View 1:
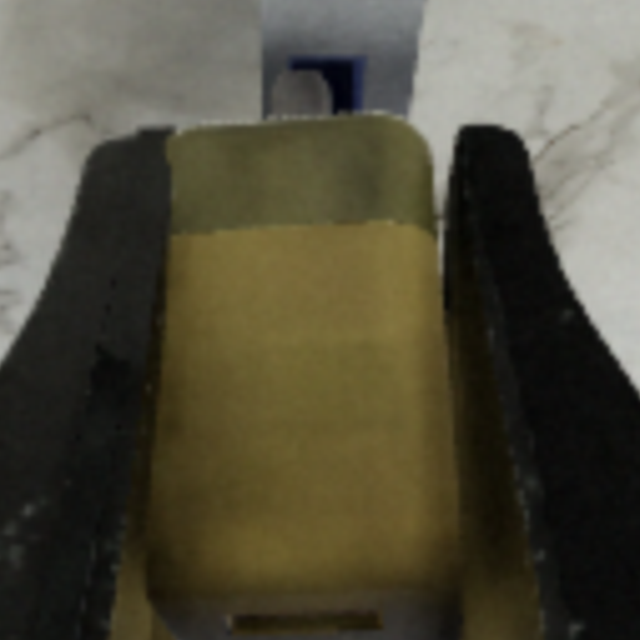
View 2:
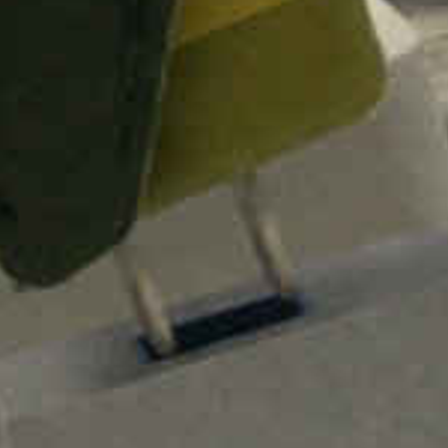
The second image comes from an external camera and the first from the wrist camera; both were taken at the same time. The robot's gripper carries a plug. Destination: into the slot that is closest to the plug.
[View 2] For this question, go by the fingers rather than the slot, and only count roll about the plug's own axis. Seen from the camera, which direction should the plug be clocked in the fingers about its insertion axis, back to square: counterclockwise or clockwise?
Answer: clockwise

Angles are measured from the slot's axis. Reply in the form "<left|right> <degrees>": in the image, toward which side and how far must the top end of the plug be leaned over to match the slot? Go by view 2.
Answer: right 5

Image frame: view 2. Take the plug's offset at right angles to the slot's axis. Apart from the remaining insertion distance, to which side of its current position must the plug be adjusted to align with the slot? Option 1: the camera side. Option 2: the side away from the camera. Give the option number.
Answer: 2

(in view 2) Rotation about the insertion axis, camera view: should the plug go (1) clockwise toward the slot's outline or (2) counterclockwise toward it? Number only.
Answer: 1

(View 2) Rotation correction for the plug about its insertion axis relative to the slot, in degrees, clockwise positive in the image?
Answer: +7
